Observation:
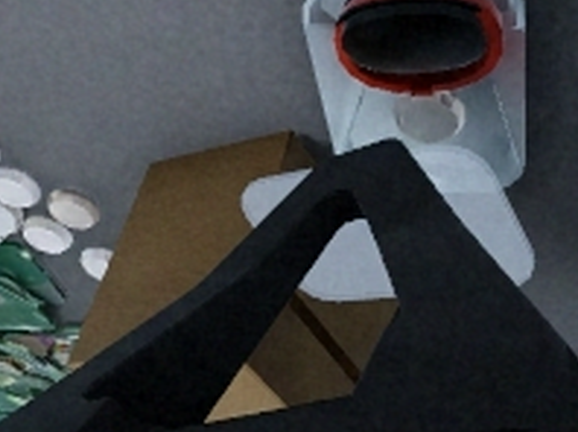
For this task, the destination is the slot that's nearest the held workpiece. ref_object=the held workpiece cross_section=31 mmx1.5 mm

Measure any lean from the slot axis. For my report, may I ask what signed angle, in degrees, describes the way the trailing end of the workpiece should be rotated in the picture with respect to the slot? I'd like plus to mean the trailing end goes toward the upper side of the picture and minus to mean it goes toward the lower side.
+1.7°
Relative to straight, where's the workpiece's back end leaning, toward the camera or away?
It's leaning toward the camera.
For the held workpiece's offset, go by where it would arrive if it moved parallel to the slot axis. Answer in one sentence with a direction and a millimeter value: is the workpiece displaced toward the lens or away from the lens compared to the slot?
It is displaced 20.5 mm toward the lens.
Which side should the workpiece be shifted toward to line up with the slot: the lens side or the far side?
the far side
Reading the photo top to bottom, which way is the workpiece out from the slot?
Toward the top
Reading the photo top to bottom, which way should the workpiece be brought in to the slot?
Toward the bottom
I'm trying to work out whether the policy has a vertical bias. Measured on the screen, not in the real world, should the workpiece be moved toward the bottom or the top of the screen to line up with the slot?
Bottom
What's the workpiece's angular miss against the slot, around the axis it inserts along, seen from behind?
7.3 degrees clockwise
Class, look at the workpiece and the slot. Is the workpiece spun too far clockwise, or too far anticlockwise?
clockwise
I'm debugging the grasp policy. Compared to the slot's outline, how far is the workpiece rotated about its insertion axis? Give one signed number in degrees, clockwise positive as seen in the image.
7.3°
